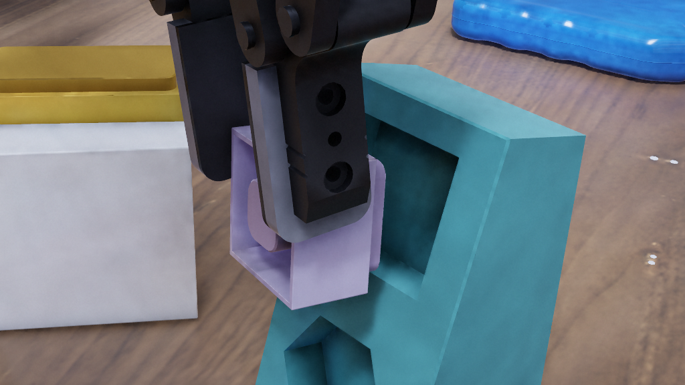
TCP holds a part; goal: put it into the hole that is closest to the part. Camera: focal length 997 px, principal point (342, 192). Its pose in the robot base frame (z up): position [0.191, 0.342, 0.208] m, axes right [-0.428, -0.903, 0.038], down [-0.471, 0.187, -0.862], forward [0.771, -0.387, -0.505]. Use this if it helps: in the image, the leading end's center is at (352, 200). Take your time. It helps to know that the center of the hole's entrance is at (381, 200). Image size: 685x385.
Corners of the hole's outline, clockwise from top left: (346, 104), (459, 157), (416, 300), (312, 237)
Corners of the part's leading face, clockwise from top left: (326, 129), (387, 164), (379, 274), (321, 232)
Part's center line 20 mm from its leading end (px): (275, 213)
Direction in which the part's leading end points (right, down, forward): [0.86, -0.14, 0.49]
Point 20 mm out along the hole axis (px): (322, 206)
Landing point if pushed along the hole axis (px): (373, 198)
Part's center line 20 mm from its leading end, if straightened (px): (290, 207)
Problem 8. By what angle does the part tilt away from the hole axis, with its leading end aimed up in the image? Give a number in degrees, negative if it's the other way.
+3
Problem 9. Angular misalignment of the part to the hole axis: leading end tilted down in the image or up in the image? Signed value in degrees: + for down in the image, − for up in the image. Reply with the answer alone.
-3
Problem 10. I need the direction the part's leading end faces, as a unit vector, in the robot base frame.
[0.08, -0.99, -0.09]
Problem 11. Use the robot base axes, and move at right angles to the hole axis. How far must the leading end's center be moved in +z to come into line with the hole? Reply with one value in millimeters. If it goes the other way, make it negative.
+0.5
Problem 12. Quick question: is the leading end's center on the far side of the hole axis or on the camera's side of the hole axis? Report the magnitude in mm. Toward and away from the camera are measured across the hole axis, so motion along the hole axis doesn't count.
Far side, 2.4 mm
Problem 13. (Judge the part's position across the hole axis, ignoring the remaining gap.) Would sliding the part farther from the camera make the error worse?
Yes
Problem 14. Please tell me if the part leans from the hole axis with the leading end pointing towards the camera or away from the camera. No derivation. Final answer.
Towards
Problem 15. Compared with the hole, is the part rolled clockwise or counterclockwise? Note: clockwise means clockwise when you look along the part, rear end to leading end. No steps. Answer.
Counterclockwise
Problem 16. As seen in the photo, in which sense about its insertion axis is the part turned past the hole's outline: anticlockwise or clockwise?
anticlockwise
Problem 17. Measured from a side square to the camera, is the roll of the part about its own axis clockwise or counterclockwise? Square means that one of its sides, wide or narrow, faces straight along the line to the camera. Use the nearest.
Clockwise
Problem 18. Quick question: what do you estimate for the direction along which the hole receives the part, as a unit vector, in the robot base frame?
[0.30, -0.91, -0.29]
